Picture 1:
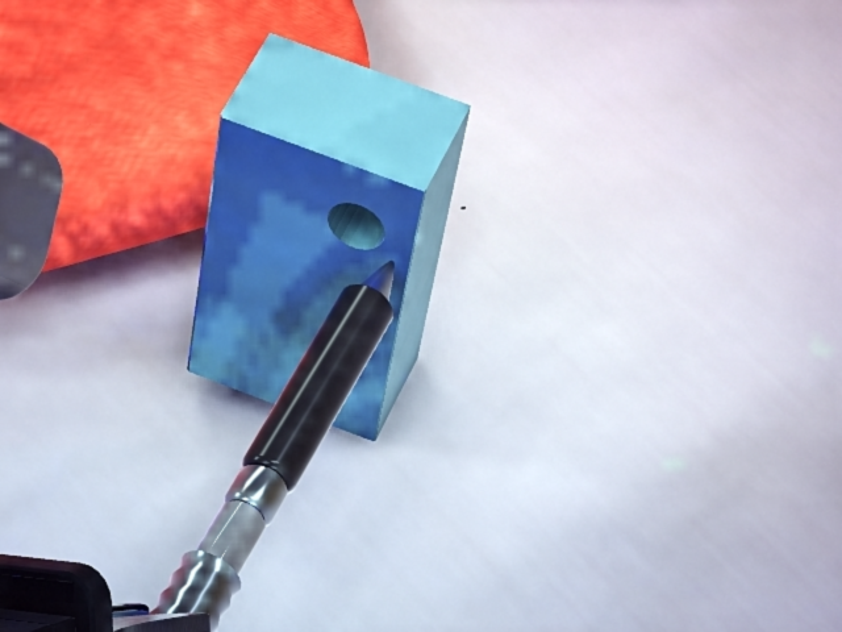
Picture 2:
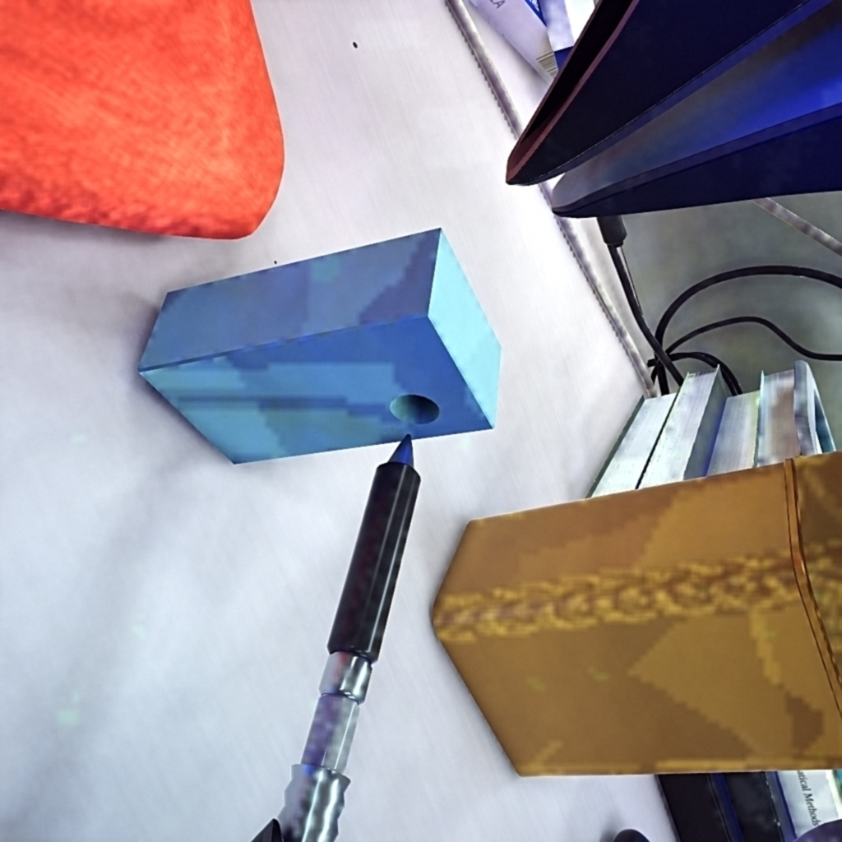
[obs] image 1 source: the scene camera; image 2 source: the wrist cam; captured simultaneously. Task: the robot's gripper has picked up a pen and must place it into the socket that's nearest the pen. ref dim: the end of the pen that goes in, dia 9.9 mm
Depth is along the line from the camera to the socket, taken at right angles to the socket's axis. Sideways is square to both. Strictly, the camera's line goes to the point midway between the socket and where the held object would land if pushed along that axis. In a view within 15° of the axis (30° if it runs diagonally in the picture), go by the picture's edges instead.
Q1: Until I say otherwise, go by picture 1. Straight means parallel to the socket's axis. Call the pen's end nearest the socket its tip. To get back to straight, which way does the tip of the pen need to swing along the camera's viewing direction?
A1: Away from the camera
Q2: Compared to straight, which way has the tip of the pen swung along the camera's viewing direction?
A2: Toward the camera
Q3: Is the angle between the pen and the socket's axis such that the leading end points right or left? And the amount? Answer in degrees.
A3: right, 2°
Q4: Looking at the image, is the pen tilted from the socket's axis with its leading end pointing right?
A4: yes
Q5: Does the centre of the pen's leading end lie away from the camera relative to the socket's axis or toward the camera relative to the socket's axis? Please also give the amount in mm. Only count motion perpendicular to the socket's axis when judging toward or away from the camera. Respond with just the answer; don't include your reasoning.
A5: away, 3 mm
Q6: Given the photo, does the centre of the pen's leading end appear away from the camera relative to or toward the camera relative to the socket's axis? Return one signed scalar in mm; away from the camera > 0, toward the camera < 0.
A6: 3
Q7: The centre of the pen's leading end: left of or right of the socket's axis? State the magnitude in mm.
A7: right, 8 mm
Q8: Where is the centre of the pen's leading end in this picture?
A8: (391, 262)
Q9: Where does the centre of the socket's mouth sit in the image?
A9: (356, 226)
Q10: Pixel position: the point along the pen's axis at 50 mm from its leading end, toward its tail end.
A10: (270, 470)
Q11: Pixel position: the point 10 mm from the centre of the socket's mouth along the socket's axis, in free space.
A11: (335, 264)
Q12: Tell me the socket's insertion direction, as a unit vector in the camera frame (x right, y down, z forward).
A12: [0.34, -0.67, 0.66]
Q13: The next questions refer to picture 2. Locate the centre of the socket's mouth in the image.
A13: (414, 409)
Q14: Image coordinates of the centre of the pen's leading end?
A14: (408, 435)
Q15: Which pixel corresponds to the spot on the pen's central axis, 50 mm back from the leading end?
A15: (353, 649)
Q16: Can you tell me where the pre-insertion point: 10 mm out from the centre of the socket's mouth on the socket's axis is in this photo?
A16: (408, 448)
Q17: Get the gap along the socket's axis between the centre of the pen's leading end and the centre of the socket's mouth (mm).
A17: 1 mm
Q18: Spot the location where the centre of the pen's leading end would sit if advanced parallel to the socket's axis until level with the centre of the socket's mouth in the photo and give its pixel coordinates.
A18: (409, 432)
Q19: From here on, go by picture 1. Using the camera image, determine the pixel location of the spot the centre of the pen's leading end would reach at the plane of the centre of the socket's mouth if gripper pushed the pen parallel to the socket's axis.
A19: (393, 259)
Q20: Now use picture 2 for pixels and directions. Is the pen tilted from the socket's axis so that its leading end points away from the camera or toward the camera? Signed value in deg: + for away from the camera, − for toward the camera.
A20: 0
